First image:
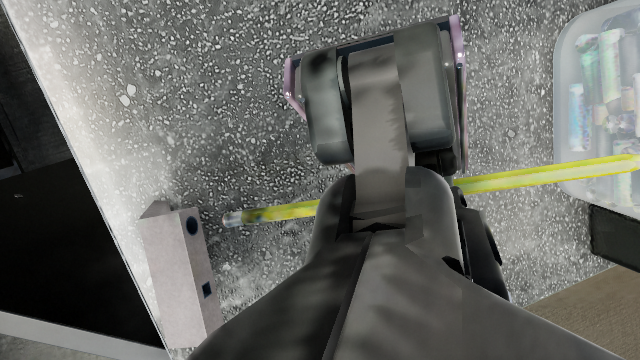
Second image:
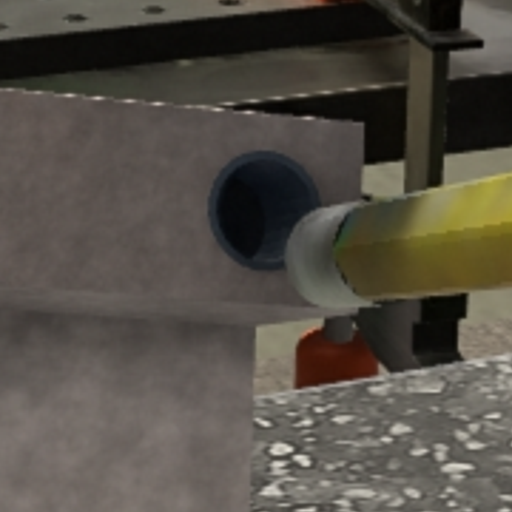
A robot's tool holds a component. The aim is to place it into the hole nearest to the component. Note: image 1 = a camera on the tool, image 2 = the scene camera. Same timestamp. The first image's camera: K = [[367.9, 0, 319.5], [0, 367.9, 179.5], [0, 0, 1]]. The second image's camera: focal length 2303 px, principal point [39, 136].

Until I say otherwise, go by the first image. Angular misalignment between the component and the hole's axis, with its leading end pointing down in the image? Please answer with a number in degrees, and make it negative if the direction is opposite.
-1
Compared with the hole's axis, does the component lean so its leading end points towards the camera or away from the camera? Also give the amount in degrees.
towards, 2°
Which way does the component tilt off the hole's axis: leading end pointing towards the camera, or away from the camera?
towards
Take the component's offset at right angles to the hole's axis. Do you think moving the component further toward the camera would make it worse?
No
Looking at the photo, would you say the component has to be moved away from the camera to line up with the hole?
No
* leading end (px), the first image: [225, 221]
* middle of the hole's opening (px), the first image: [192, 225]
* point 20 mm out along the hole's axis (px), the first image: [225, 220]
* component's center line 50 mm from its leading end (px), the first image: [316, 208]
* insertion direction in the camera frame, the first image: [-0.94, 0.18, 0.29]
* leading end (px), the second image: [322, 259]
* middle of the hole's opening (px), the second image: [265, 210]
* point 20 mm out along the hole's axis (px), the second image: [359, 186]
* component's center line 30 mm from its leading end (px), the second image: [487, 235]
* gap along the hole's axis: 16.1 mm
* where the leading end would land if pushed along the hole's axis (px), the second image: [248, 273]
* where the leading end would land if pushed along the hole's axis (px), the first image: [198, 225]
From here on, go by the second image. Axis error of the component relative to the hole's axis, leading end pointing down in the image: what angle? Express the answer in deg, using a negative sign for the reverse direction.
-1
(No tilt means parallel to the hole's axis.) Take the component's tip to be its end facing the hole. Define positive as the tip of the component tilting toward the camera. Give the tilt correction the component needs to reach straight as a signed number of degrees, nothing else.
2
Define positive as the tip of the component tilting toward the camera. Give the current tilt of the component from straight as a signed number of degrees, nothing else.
-2
